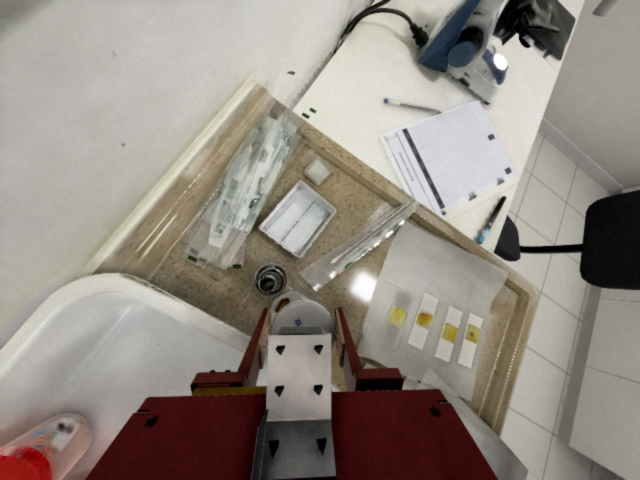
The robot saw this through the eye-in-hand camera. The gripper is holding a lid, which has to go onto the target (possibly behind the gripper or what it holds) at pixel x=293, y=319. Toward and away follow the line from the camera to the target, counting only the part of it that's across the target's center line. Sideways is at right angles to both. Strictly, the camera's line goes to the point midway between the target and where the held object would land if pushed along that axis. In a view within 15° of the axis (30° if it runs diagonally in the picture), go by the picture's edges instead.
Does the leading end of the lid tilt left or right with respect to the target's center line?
right
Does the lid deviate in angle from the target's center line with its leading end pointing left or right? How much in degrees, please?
right, 9°
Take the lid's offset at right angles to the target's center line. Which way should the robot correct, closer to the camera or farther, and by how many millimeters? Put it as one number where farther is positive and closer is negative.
-5.3 mm
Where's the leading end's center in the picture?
[303, 331]
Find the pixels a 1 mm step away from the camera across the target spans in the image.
1.0
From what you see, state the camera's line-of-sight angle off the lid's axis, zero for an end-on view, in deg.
16°
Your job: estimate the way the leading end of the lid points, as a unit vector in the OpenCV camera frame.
[-0.06, 0.12, 0.99]
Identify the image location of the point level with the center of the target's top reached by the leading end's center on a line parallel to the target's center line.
[298, 323]
